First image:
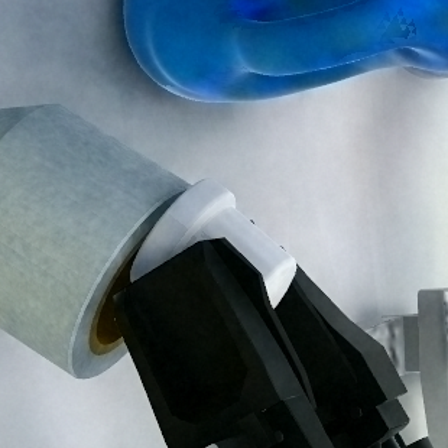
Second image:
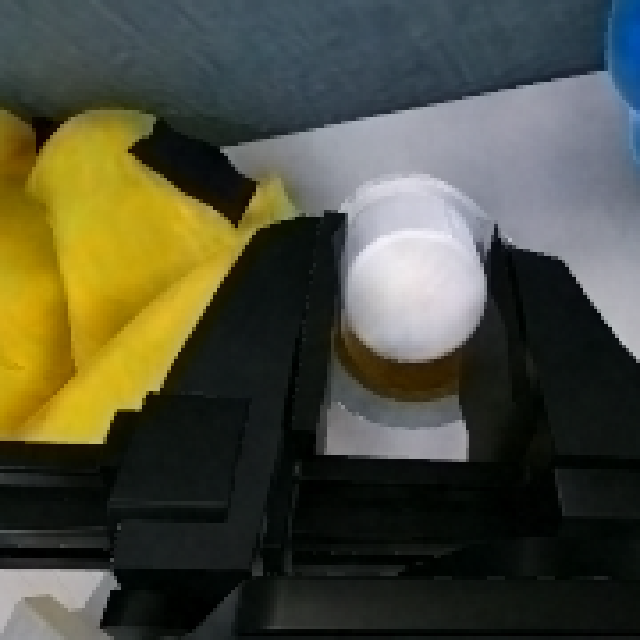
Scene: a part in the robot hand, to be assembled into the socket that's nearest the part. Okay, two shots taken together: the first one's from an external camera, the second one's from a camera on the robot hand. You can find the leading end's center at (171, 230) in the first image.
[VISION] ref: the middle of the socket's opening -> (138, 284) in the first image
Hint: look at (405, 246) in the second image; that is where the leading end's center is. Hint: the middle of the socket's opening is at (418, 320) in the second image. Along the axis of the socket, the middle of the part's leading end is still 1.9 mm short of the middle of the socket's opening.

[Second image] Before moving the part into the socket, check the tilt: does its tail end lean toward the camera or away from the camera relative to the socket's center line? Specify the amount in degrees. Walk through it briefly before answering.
Leading end at (405, 246)
20 mm back along its center line: (414, 290)
If it were straight, that would be at (410, 276)
The difference has a component of 14.5 px away from the camera
At about 6.88 px/mm, that's 14.5 / 6.88 = 2.1 mm
Its tail end leans asin(2.1 / 20) = 6° that way, so its leading end points toward the camera
=> Away, 6 deg

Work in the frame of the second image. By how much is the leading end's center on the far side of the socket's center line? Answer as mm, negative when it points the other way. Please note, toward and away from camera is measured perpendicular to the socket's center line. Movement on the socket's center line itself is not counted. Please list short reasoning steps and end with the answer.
The second image: leading end at (405, 246), socket at (418, 320)
The first image: leading end at (171, 230), socket at (138, 284)
Let g be the gap along the axis, d the offset away from the second image's camera, and s the offset to the right in the second image
s ≈ 0.0 mm
In the second image it looks -12.8 mm out along the axis: 0.33 g + 0.94 d = -12.8
In the first image it looks -0.4 mm out along the axis: 0.95 g + 0.16 d + 0.27 s = -0.4
Solving: g = 2.0 mm, d = -14.3 mm
=> -14.3
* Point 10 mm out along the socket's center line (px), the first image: (180, 311)
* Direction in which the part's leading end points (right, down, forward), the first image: [-0.76, -0.60, 0.25]
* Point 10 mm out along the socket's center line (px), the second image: (421, 340)
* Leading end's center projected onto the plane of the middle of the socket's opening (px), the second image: (405, 243)
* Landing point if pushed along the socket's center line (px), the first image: (163, 225)
